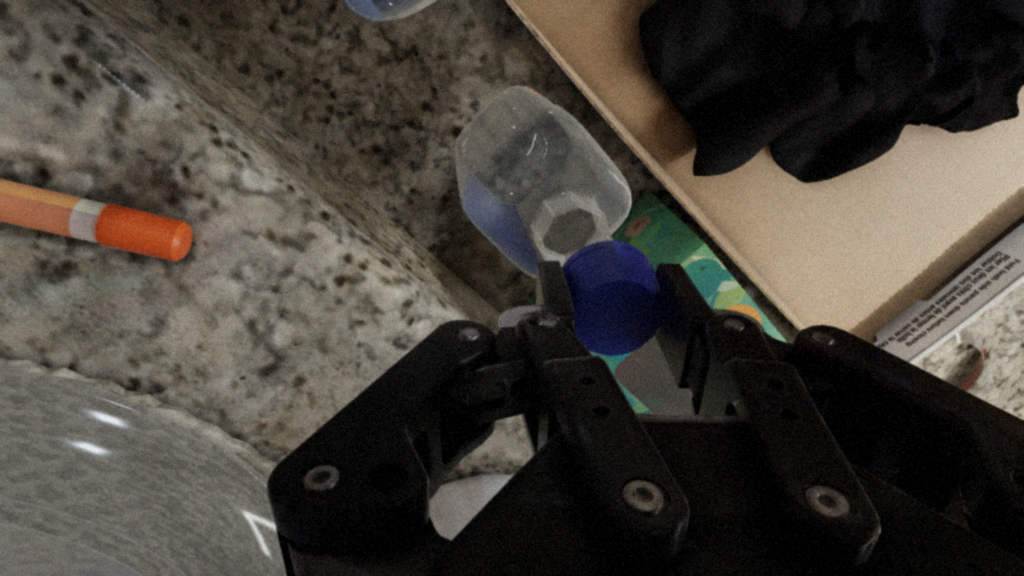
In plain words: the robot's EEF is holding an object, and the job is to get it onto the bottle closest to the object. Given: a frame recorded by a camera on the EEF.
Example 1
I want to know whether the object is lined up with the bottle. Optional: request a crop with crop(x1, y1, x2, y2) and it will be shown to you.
crop(490, 150, 720, 380)
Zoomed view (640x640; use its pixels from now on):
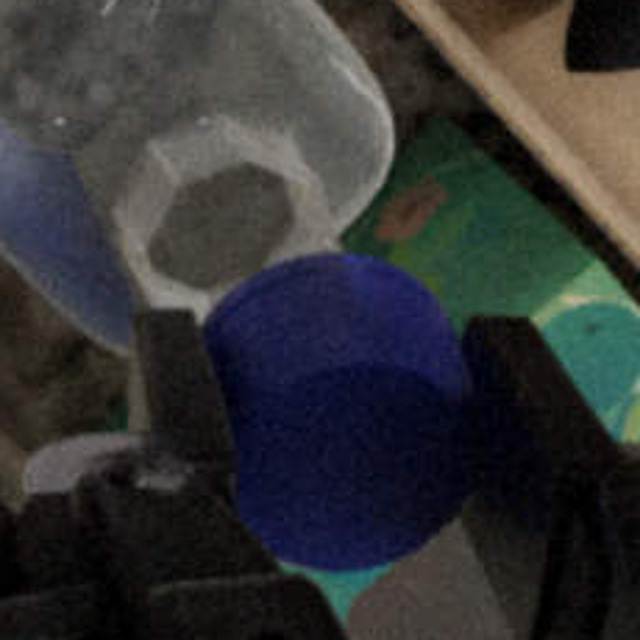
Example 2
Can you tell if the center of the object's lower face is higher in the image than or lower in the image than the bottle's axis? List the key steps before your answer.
Leading end at (318, 375), bottle at (238, 252)
Gap along the axis ≈ 17.7 mm
Pushed straight on, it lands at (279, 319)
Its miss has a component of 68.8 px toward the bottom of the picture
Scale that way ≈ 7.56 px/mm
Offset = 68.8 / 7.56 = 9.1 mm
=> Lower
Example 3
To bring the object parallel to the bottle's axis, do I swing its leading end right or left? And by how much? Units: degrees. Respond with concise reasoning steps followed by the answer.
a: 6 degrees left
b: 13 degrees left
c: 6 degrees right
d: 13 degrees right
Leading end at (318, 375)
20 mm back along its center line: (351, 463)
If it were straight, that would be at (372, 454)
The difference has a component of 20.5 px left
At about 9.39 px/mm, that's 20.5 / 9.39 = 2.2 mm
Its back end leans asin(2.2 / 20) = 6° that way, so its leading end points right
=> a
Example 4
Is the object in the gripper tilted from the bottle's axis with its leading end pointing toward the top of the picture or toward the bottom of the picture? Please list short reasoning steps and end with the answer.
Leading end at (318, 375)
20 mm back along its center line: (351, 463)
If it were straight, that would be at (372, 454)
The difference has a component of 9.2 px toward the bottom of the picture
At about 8.66 px/mm, that's 9.2 / 8.66 = 1.1 mm
Its back end leans asin(1.1 / 20) = 3° that way, so its leading end points toward the top of the picture
=> Up
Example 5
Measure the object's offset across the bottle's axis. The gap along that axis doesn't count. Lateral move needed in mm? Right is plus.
-5.7 mm
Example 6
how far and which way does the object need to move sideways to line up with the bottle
5.7 mm left
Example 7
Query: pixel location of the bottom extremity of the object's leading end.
(308, 493)
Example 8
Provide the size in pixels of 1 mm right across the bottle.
8.0
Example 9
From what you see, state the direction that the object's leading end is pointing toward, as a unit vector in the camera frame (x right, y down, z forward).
[-0.02, -0.46, 0.89]
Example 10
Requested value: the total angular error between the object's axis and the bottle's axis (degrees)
7
